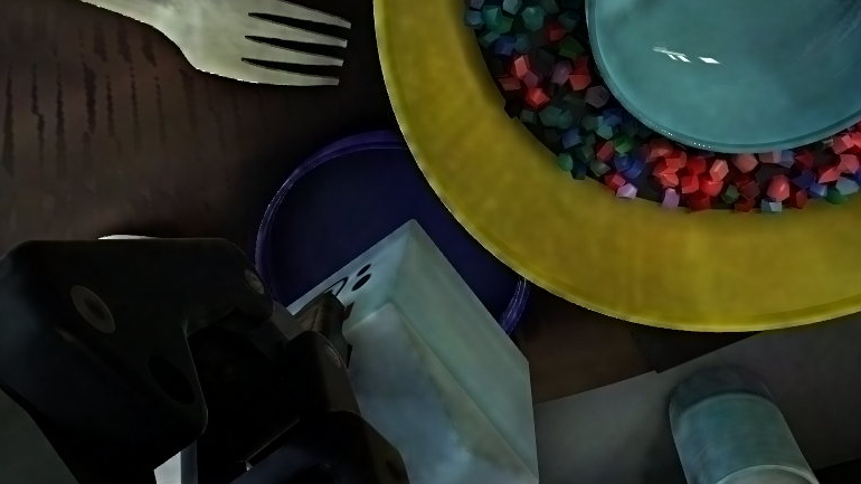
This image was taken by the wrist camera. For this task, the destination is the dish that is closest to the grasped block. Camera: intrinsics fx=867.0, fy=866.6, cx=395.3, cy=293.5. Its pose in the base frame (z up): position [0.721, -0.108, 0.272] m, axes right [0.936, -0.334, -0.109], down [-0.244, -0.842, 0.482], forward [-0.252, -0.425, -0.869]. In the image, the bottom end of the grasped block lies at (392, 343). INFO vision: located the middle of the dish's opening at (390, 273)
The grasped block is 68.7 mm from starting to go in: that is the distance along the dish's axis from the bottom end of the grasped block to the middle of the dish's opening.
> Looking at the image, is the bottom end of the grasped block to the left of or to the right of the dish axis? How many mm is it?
right, 5.1 mm
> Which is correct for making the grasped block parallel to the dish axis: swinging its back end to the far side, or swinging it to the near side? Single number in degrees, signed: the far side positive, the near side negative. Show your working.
Leading end at (392, 343)
30 mm back along its center line: (378, 397)
If it were straight, that would be at (378, 414)
The difference has a component of 15.4 px to the near side
At about 3.59 px/mm, that's 15.4 / 3.59 = 4.3 mm
Its back end leans asin(4.3 / 30) = 8° that way, so its leading end points to the far side
So: 8
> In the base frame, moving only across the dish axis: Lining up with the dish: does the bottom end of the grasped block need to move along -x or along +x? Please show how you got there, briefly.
Move right ≈ -5.1 mm, along [0.86, -0.51, 0.00]
Move to the far side ≈ 17.4 mm, along [-0.51, -0.86, 0.00]
x: -5.1 × 0.86 + 17.4 × -0.51 = -13.3 mm
So: -x
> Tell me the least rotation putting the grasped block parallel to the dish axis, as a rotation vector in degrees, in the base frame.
[8, -3, 0]
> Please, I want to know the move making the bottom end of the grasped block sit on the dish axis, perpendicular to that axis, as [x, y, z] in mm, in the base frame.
[-13.3, -12.3, 0.0]
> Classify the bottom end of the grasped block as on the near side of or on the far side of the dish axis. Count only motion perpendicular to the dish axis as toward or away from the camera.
near side
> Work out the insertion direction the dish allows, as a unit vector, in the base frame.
[0.00, 0.00, -1.00]
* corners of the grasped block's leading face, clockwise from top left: (259, 326), (414, 213), (529, 361), (373, 459)
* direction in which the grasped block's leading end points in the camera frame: [0.10, -0.35, 0.93]
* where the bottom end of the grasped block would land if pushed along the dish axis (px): (416, 231)
